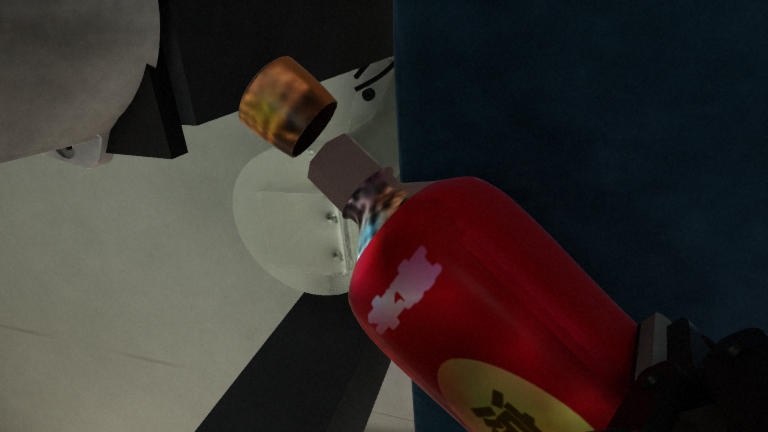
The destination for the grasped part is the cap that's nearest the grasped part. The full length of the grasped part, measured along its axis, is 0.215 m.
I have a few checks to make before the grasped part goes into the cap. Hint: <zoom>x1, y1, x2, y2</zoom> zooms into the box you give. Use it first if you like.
<zoom>220, 70, 470, 320</zoom>
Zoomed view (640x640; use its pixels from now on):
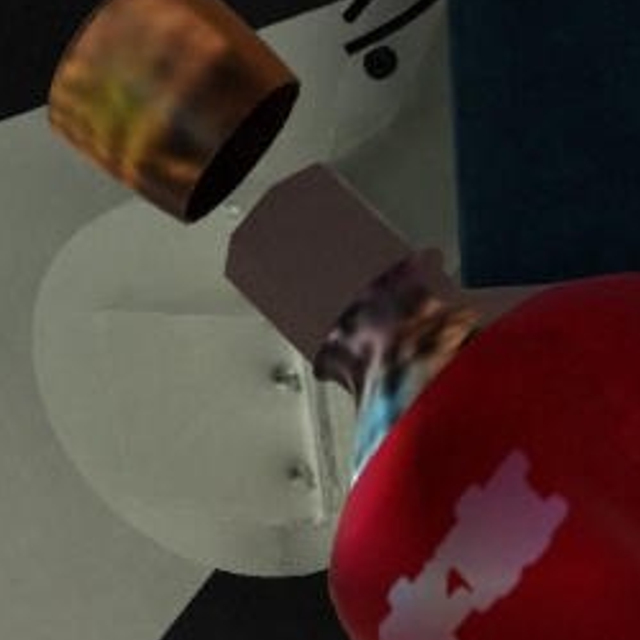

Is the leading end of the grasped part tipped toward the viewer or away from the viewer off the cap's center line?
away

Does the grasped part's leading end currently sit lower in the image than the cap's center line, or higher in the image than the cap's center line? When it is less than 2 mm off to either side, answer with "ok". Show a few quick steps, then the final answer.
Leading end at [282, 224], cap at [242, 152]
Gap along the axis ≈ 10.1 mm
Pushed straight in, it lands at [233, 183]
Its miss has a component of 29.7 px toward the bottom of the picture
Scale that way ≈ 6.49 px/mm
Offset = 29.7 / 6.49 = 4.6 mm
=> lower

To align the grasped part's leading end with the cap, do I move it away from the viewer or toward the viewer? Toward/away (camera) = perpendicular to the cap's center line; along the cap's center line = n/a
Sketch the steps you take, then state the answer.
Leading end at [282, 224], cap at [242, 152]
Gap along the axis ≈ 10.1 mm
Pushed straight in, it lands at [233, 183]
Its miss has a component of 12.1 px away from the viewer
Scale that way ≈ 1.37 px/mm
Offset = 12.1 / 1.37 = 8.8 mm
=> toward

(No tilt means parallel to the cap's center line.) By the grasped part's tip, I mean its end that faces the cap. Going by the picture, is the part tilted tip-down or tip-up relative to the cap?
tip-up

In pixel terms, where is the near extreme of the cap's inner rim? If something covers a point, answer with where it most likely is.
[227, 138]

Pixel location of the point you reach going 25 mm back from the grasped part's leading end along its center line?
[390, 329]

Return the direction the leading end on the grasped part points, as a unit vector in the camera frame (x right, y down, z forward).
[-0.69, -0.68, 0.24]

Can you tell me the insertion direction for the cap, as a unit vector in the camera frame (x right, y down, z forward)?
[-0.77, -0.63, -0.05]
